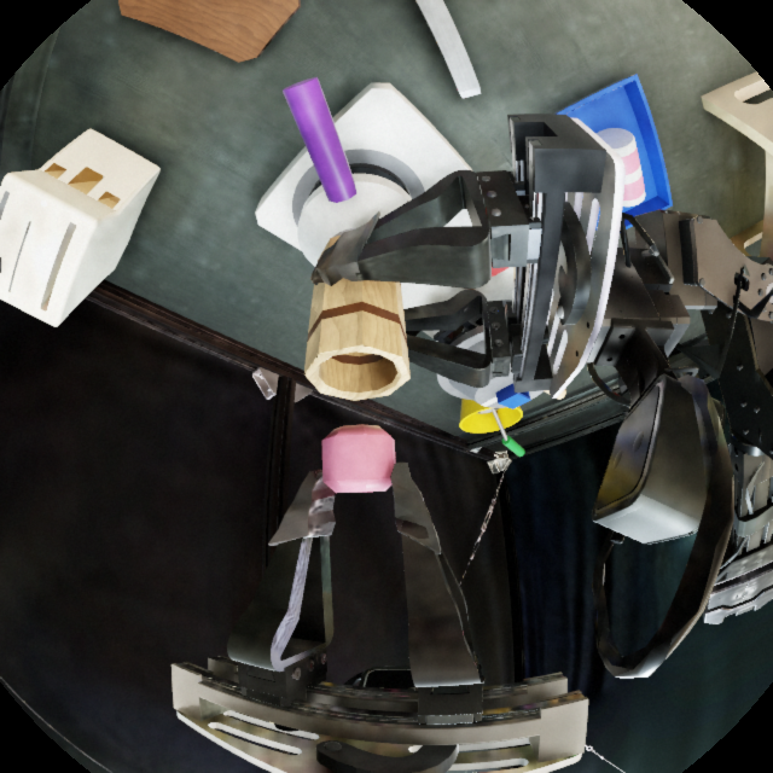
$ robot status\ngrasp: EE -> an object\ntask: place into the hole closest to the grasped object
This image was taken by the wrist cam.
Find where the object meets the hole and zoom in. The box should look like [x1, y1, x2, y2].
[250, 270, 500, 520]
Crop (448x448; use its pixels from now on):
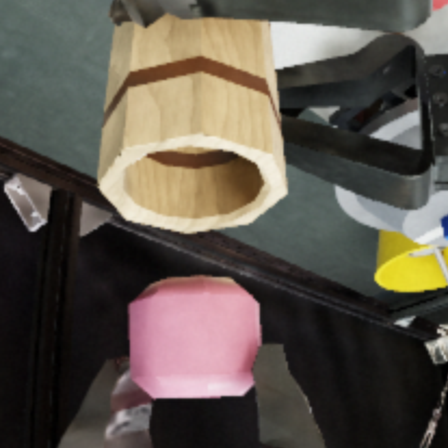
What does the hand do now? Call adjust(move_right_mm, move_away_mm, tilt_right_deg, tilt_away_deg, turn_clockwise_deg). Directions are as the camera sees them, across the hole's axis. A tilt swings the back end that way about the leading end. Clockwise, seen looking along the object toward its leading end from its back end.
adjust(0.0, -2.9, -1, -11, 0)
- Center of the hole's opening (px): (193, 190)
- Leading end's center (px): (194, 284)
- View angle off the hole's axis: 59°
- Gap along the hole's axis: 22.6 mm
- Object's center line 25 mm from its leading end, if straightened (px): (196, 394)
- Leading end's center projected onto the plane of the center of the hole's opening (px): (193, 196)
